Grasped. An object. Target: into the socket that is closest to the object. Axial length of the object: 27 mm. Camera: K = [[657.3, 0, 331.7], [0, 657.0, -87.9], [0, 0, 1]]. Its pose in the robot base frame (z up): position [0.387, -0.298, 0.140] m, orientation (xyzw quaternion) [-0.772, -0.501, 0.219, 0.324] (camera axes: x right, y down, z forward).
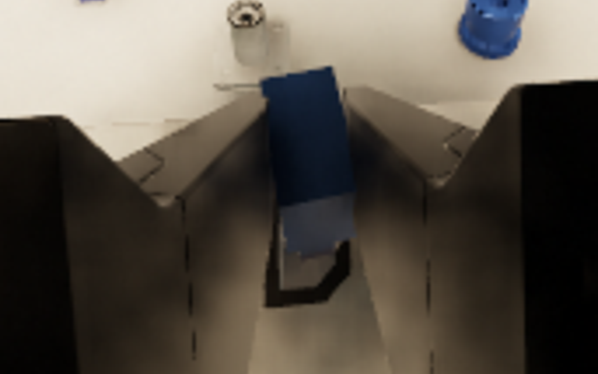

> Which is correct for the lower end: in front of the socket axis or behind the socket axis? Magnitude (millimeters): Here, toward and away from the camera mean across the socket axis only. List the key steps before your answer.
Lower end at (314,207), socket at (306,231)
Gap along the axis ≈ 6.4 mm
Pushed straight in, it lands at (315,221)
Its miss has a component of 8.8 px away from the viewer
Scale that way ≈ 5.67 px/mm
Offset = 8.8 / 5.67 = 1.6 mm
Final answer: Behind, 1.6 mm
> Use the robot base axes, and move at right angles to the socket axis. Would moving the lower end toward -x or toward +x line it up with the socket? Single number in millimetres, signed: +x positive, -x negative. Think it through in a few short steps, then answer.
Move to the right ≈ -2.0 mm, along [0.29, 0.96, 0.00]
Move away from the viewer ≈ -1.5 mm, along [-0.96, 0.29, 0.00]
x: -2.0 × 0.29 + -1.5 × -0.96 = 0.9 mm
Final answer: +0.9
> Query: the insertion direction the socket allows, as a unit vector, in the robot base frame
[0.00, 0.00, -1.00]
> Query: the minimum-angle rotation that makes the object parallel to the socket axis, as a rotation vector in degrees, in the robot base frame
[0, 1, 0]
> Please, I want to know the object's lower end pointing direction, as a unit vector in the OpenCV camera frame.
[0.02, 0.73, 0.68]
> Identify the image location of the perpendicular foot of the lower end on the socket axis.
(304,217)
